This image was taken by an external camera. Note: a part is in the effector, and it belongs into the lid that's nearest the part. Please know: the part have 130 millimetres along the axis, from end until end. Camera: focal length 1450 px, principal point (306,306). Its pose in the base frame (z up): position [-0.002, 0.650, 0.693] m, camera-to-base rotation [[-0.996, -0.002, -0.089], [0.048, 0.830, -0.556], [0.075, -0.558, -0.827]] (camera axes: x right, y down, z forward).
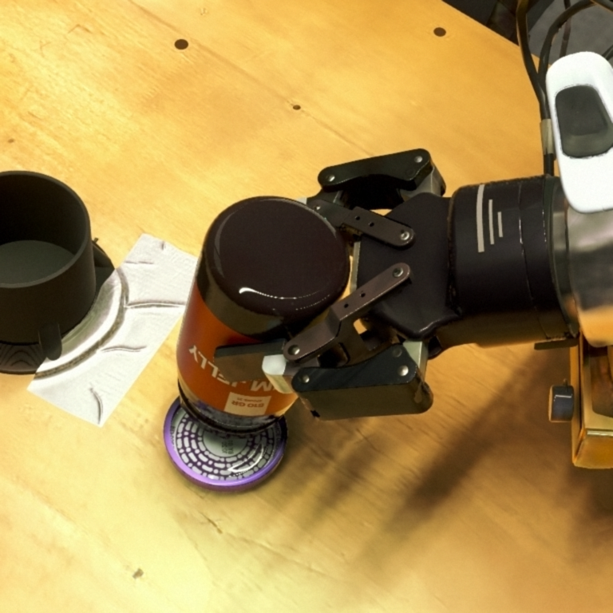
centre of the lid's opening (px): (225,430)
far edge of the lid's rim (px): (228,382)
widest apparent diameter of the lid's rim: 111 px
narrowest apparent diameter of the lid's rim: 96 px
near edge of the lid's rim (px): (222,480)
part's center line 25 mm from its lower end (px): (240,367)
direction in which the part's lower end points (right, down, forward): [-0.22, 0.57, 0.80]
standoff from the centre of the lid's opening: 6.0 mm
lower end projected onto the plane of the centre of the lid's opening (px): (231,397)
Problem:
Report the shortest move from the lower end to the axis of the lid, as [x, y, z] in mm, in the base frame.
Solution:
[3.6, 20.4, 0.0]
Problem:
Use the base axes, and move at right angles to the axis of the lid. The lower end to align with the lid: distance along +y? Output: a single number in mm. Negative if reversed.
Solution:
20.4
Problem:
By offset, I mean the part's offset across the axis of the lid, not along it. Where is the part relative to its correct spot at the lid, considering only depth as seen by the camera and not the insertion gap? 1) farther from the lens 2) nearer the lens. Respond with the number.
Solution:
1
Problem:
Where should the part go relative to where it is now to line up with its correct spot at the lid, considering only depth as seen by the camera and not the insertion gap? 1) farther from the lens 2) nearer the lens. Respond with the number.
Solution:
2
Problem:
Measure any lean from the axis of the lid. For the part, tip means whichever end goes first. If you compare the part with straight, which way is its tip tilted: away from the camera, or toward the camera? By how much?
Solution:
Toward the camera, 2 degrees
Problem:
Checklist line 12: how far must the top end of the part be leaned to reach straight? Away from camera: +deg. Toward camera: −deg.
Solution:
-2°
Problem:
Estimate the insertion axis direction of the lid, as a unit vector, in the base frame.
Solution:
[0.00, 0.00, -1.00]
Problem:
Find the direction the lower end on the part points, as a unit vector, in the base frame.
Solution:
[0.14, 0.02, -0.99]
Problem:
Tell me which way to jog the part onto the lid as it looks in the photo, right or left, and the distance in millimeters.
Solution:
Left, 2.2 millimeters
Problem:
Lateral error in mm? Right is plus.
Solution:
2.2 mm
